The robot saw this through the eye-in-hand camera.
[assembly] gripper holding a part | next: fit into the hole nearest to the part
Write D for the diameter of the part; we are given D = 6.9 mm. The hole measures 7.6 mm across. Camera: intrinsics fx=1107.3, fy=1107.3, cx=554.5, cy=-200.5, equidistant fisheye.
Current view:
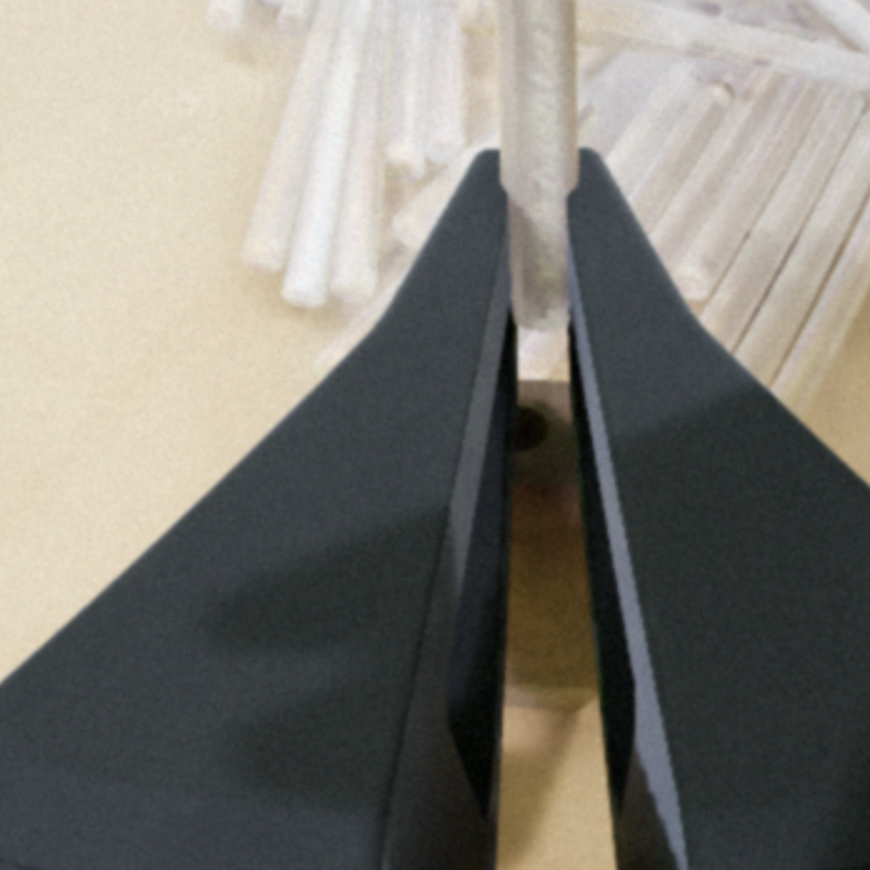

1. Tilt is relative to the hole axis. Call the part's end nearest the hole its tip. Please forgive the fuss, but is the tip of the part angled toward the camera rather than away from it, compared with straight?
No
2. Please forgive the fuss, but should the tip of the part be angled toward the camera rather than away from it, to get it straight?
Yes
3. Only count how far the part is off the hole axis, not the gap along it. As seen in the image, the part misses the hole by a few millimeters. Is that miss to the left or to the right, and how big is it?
To the right, 3.2 mm
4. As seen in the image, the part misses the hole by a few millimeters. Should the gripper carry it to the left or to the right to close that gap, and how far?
To the left, 3.2 mm
